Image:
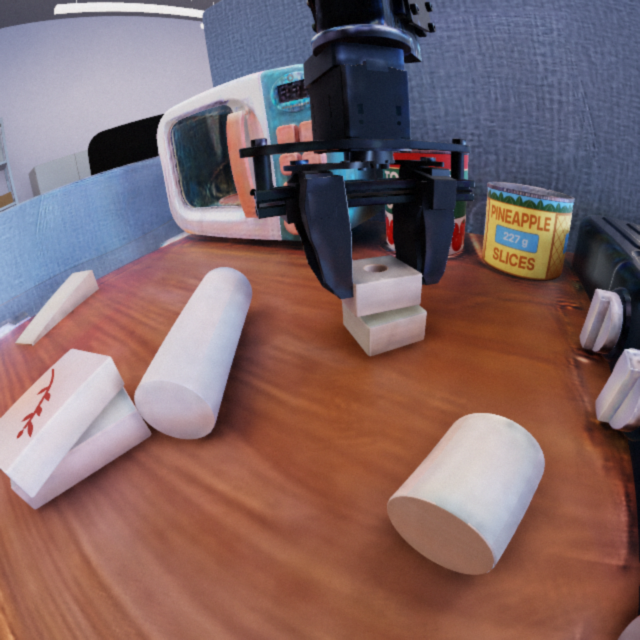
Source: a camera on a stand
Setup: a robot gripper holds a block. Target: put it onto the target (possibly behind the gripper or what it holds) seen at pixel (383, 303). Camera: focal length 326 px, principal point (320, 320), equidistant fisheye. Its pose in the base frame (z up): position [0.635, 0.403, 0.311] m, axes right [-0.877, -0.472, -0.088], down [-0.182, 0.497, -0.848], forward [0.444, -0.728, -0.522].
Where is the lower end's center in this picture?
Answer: (375, 297)
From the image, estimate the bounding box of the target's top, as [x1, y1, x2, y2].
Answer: [340, 284, 428, 328]
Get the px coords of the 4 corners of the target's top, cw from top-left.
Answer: (340, 297), (394, 284), (428, 311), (368, 328)
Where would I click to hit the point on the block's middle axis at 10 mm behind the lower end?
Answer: (375, 277)
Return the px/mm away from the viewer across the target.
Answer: 1.1
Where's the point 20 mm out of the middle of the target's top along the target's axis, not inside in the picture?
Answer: (383, 263)
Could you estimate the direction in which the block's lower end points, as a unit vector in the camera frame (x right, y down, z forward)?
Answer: [0.07, 0.88, 0.47]
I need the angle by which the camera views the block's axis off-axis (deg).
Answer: 65°
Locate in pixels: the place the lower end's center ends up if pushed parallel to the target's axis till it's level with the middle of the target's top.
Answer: (375, 301)
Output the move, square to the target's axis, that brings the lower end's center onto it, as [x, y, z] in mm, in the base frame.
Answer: [-3.9, 0.5, 0.0]
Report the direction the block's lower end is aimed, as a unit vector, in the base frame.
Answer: [-0.01, 0.06, -1.00]
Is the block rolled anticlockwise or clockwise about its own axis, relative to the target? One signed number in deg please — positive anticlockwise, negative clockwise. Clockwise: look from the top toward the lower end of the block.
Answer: -2
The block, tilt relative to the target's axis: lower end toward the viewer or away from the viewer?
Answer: toward
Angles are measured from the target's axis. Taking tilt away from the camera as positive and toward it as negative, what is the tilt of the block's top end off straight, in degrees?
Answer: +3°
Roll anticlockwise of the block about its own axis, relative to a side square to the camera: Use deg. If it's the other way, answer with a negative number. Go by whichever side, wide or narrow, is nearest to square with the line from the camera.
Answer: +25
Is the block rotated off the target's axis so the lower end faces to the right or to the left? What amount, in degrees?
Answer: left, 1°
